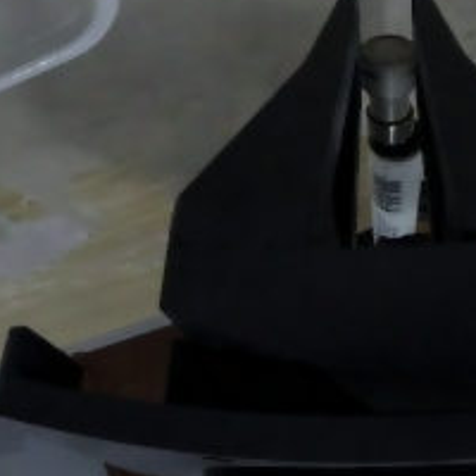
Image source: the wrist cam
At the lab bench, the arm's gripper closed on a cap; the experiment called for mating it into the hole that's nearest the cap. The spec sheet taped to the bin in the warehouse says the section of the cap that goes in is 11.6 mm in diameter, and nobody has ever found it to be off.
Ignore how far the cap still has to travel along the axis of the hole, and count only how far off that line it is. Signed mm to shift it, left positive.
-2 mm
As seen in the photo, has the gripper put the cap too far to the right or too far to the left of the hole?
It has put it too far to the left.
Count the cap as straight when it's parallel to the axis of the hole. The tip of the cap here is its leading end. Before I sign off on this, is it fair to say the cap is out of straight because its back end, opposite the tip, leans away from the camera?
Yes
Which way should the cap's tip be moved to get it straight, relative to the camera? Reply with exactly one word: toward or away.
away
